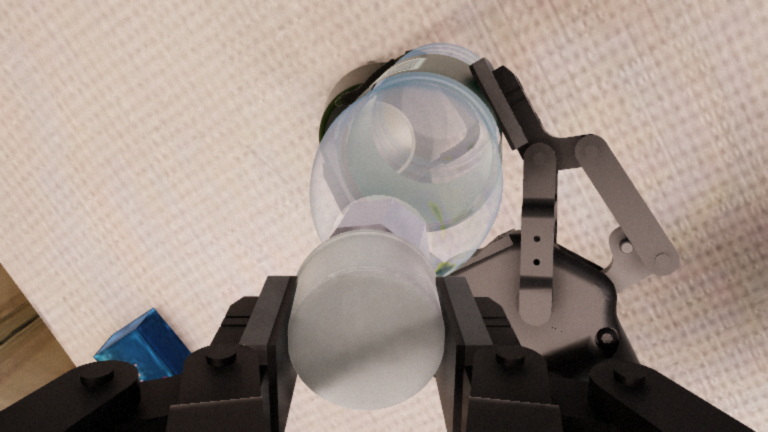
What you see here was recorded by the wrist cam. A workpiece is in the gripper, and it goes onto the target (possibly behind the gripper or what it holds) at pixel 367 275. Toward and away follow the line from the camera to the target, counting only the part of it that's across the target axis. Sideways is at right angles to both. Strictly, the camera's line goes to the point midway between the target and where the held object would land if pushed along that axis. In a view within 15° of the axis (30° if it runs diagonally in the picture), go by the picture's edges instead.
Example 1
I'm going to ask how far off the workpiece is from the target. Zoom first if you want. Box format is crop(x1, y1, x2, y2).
crop(220, 160, 470, 410)
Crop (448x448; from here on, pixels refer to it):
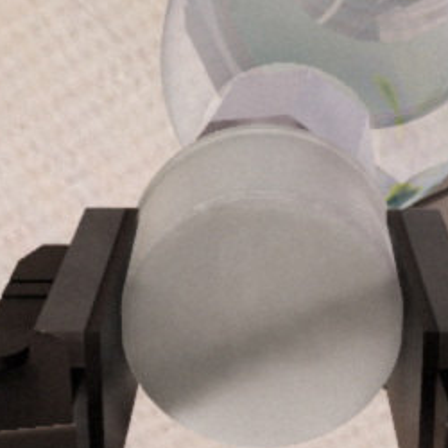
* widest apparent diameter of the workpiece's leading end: 265 px
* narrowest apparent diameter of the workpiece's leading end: 242 px
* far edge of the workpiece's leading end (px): [219, 360]
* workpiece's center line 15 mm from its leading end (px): [262, 302]
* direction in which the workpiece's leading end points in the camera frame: [-0.02, -0.30, 0.95]
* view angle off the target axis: 28°
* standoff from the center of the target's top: 5 mm
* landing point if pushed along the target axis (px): [269, 232]
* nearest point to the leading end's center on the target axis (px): [257, 223]

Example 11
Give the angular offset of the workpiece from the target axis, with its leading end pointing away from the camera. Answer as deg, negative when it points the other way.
7

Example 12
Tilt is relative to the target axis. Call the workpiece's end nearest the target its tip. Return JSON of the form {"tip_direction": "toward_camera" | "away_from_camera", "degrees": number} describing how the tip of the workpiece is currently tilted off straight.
{"tip_direction": "away_from_camera", "degrees": 7}

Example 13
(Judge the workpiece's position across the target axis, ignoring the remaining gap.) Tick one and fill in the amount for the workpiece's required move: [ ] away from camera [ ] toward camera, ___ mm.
Toward camera, 3 mm

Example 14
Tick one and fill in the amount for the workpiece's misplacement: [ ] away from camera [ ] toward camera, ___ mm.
Away from camera, 3 mm

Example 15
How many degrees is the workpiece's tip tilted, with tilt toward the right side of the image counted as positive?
-9°

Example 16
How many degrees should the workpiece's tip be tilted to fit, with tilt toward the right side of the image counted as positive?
9°

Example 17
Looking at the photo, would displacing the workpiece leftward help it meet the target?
Yes
